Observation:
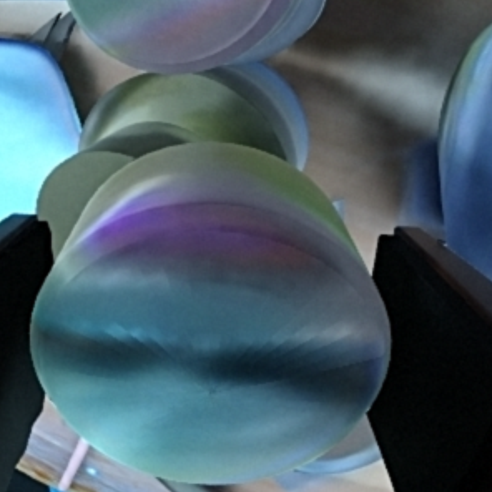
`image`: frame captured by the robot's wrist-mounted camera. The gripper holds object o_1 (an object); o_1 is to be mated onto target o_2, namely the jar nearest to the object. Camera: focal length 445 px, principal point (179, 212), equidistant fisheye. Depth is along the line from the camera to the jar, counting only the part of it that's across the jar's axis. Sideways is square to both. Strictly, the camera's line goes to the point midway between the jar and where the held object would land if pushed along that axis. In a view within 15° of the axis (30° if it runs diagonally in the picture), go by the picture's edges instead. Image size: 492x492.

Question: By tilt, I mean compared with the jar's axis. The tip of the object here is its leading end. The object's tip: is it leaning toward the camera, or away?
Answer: away

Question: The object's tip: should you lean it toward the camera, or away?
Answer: toward

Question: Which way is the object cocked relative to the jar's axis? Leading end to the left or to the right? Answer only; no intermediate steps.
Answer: Left

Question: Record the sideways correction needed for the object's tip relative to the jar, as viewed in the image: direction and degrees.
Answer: Right, 12°

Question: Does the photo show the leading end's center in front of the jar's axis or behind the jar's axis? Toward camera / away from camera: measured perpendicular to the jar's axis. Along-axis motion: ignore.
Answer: In front

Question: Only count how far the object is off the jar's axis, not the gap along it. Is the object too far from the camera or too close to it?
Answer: Too close to the camera, by 10 mm.

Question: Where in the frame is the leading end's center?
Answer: (211, 288)

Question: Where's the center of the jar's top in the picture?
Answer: (118, 246)

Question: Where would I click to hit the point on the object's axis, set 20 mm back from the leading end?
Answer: (208, 377)

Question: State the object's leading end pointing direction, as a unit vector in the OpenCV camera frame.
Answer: [0.08, -0.41, 0.91]

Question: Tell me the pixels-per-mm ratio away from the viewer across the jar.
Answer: 4.0

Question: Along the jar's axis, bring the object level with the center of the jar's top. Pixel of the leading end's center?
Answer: (223, 265)
